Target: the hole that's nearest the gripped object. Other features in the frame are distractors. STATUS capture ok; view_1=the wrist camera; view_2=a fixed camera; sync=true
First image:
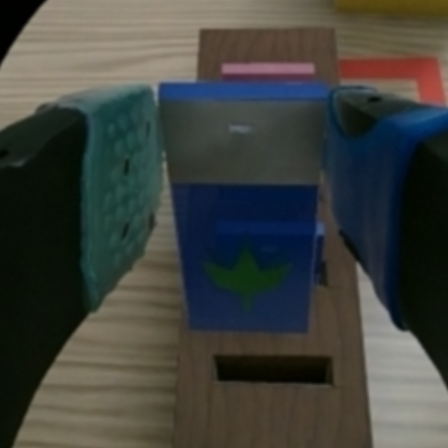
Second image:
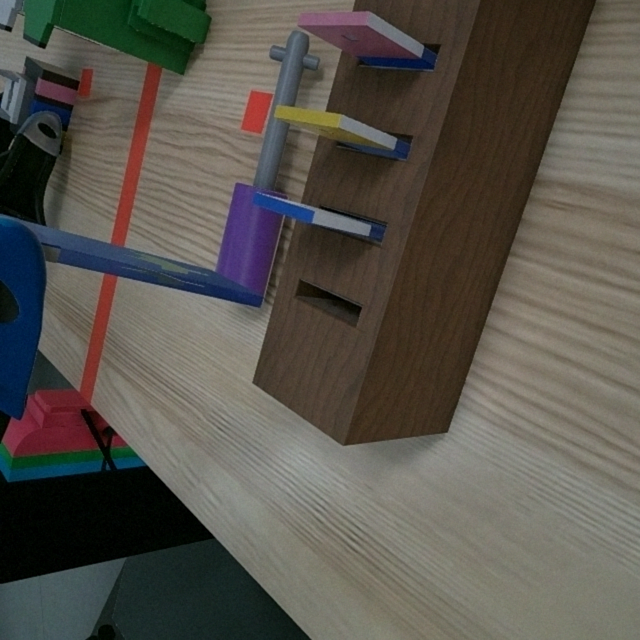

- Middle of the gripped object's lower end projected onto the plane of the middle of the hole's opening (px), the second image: (314, 297)
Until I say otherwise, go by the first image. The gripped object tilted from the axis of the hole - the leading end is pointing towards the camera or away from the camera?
Towards
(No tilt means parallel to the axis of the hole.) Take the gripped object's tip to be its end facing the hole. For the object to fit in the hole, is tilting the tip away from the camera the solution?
Yes
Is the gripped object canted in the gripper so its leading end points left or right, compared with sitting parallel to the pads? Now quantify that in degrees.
Left, 1°
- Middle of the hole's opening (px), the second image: (325, 300)
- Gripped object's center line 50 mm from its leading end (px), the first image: (244, 188)
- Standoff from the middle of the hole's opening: 30 mm
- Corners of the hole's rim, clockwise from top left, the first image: (212, 354), (330, 357), (332, 386), (211, 382)
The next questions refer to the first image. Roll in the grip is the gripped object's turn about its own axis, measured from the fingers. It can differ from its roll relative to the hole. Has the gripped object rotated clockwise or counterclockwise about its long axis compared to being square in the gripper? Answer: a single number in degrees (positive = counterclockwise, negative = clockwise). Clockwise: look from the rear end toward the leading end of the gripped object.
-1
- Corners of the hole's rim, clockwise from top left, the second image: (298, 277), (361, 305), (355, 326), (292, 296)
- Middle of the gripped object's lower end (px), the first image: (248, 325)
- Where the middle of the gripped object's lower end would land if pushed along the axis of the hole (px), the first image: (250, 371)
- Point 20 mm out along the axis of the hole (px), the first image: (271, 340)
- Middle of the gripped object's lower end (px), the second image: (234, 288)
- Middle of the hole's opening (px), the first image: (271, 370)
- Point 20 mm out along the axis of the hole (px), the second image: (275, 295)
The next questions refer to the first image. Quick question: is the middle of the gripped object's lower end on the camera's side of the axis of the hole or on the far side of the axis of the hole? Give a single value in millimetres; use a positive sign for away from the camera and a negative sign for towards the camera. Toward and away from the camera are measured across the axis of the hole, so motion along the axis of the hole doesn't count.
0
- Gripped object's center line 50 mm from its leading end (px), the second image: (54, 244)
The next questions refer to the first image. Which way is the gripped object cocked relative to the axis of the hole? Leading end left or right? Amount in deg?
Left, 1°
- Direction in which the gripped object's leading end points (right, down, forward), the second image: [0.67, 0.15, 0.72]
